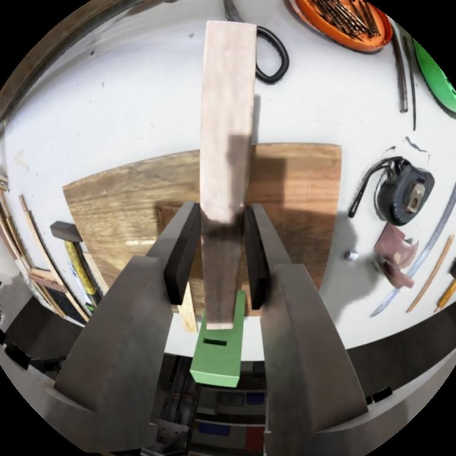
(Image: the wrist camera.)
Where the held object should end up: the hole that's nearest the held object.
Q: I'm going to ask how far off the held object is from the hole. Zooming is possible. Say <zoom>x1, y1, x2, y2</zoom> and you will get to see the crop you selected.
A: <zoom>170, 260, 290, 380</zoom>
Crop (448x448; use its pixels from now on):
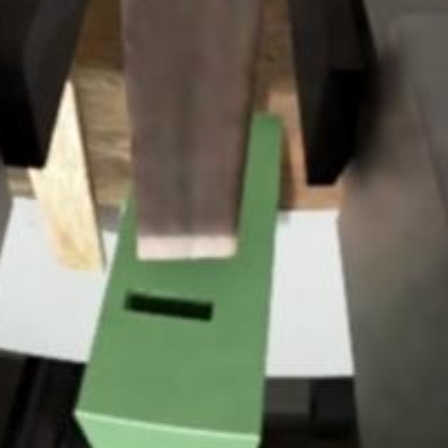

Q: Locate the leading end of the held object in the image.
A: (186, 247)

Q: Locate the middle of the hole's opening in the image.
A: (168, 304)

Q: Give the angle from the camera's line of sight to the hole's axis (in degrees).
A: 25°

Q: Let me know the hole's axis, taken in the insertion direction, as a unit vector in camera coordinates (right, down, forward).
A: [-0.03, 0.87, 0.49]

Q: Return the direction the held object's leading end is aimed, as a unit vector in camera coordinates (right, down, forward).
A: [-0.04, 0.88, 0.48]

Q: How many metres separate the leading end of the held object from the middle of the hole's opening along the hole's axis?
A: 0.0244 m

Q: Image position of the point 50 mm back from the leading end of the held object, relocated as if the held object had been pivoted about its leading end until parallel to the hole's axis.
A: (186, 82)

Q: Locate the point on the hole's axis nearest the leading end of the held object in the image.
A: (165, 255)

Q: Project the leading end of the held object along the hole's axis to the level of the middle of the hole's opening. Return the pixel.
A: (186, 297)

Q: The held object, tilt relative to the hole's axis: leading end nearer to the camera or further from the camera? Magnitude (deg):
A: Nearer, 1°

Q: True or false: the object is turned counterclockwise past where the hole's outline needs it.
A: True

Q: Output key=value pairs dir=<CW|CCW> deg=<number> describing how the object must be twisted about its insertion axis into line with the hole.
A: dir=CW deg=11

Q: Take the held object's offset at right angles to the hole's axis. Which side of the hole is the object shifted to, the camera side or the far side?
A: The far side, 1.8 mm.

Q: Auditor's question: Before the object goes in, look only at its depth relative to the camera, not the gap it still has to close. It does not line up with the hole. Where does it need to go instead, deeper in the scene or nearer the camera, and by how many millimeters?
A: Nearer the camera, 1.8 mm

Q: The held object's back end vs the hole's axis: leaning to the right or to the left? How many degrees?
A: Right, 1°
